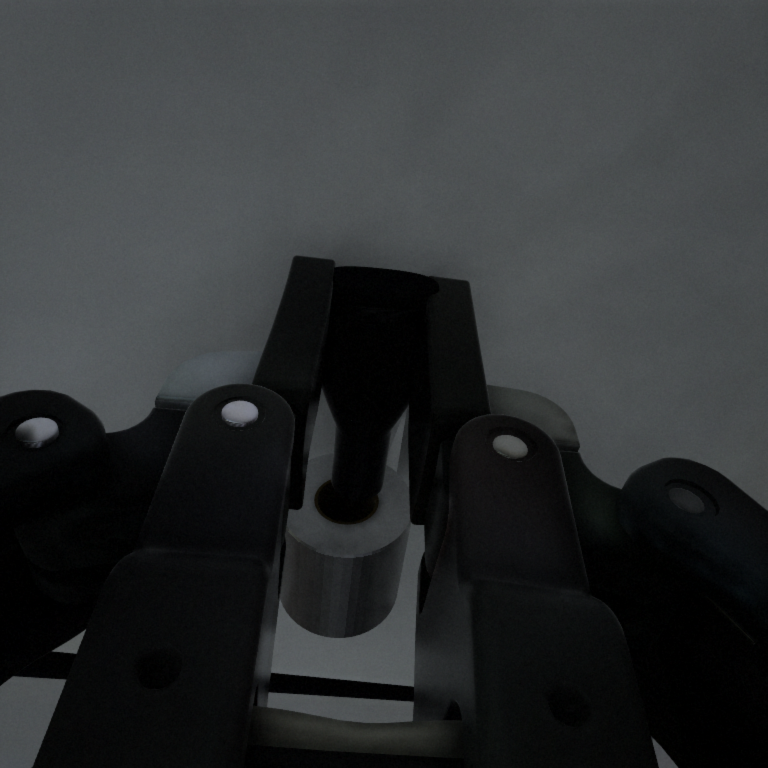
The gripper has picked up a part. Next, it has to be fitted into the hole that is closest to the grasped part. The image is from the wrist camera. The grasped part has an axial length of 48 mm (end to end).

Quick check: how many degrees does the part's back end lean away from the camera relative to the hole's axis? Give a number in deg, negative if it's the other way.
-1

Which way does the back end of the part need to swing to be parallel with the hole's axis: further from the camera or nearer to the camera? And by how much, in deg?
1 deg further

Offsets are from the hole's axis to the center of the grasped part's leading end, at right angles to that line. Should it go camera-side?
No.

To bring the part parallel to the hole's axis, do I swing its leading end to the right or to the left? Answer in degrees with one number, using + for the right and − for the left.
0
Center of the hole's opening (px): [346, 499]
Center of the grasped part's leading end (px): [357, 481]
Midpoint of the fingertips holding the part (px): [374, 321]
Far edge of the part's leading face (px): [359, 462]
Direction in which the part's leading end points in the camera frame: [-0.11, 0.78, 0.62]
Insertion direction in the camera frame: [-0.10, 0.78, 0.61]
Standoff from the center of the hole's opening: 11.3 mm
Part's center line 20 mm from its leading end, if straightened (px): [365, 407]
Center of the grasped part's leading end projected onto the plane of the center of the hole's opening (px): [353, 517]
